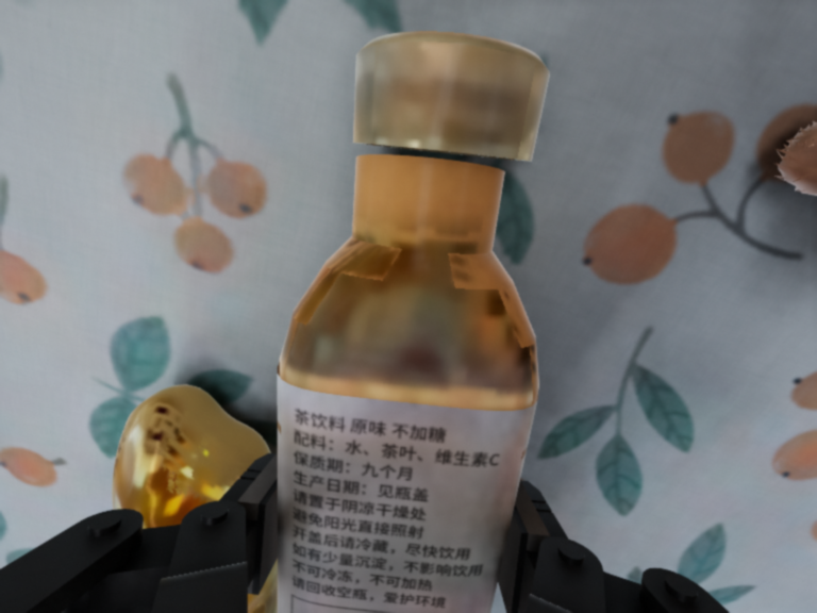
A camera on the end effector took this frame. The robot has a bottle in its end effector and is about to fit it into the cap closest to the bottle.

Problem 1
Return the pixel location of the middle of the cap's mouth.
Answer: (441, 152)

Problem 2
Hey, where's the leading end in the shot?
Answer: (430, 166)

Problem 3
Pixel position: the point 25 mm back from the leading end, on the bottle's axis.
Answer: (419, 269)

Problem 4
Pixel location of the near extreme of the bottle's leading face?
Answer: (430, 157)

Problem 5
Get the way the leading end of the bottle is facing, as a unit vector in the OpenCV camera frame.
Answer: [0.10, -0.96, -0.28]

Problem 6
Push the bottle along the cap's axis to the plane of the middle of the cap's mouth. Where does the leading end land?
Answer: (431, 151)

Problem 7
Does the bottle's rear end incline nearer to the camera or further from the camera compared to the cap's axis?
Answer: Nearer

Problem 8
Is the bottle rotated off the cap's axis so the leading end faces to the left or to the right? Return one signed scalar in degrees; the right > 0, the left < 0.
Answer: 0

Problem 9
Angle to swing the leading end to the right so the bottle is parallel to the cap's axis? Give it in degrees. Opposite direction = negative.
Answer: 0
